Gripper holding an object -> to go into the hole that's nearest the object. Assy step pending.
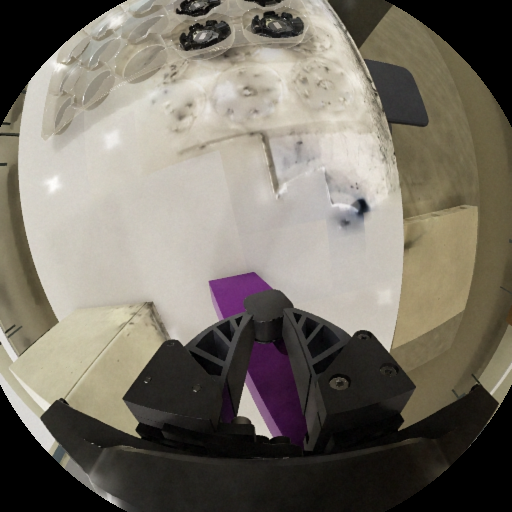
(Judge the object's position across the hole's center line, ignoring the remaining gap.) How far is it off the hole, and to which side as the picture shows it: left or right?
16.2 mm to the left

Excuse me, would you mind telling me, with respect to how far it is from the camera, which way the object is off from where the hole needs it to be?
Too near the camera

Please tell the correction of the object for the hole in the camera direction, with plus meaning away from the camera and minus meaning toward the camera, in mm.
+15.2 mm

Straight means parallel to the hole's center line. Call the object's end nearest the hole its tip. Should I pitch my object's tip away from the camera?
No.
